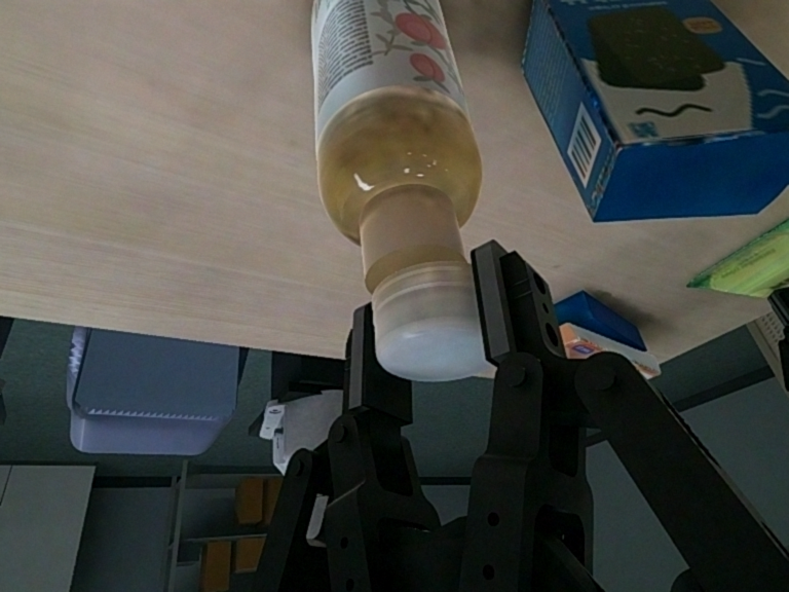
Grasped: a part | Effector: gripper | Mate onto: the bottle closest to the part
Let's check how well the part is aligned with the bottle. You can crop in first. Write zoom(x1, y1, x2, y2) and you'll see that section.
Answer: zoom(340, 170, 560, 390)
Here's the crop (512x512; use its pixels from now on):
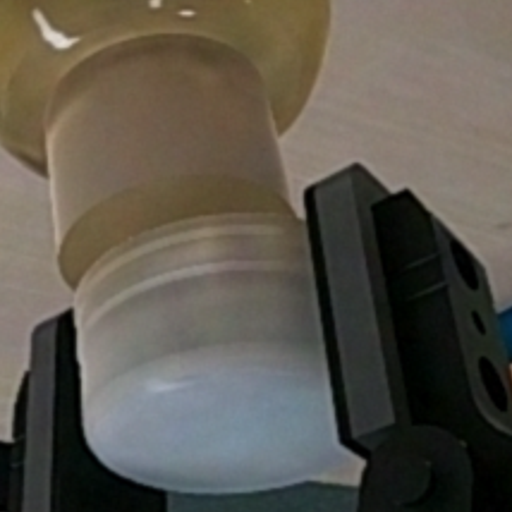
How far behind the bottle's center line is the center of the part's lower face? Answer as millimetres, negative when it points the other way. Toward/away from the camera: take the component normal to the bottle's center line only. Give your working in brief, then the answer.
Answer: Leading end at (223, 300), bottle at (179, 251)
Gap along the axis ≈ 11.5 mm
Pushed straight on, it lands at (210, 231)
Its miss has a component of 13.0 px toward the viewer
Scale that way ≈ 3.92 px/mm
Offset = 13.0 / 3.92 = 3.3 mm
So: -3.3
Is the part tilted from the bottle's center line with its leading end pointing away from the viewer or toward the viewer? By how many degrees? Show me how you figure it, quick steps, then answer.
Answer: If it were straight, the part would be seen about 59° from end-on
It's seen about 59° from end-on
Its tail end leans 59 - 59 = 0°
So: 0°
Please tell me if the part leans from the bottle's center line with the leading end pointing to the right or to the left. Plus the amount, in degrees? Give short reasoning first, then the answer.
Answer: Leading end at (223, 300)
20 mm back along its center line: (238, 433)
If it were straight, that would be at (249, 432)
The difference has a component of 10.7 px to the left
At about 7.89 px/mm, that's 10.7 / 7.89 = 1.4 mm
Its tail end leans asin(1.4 / 20) = 4° that way, so its leading end points to the right
So: right, 4°
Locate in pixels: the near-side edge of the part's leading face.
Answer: (210, 213)
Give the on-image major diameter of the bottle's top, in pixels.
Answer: 244 px
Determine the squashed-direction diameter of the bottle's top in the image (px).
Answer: 136 px
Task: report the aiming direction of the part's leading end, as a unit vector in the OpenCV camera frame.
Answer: [-0.05, -0.85, 0.53]
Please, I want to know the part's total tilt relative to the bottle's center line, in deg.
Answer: 4°
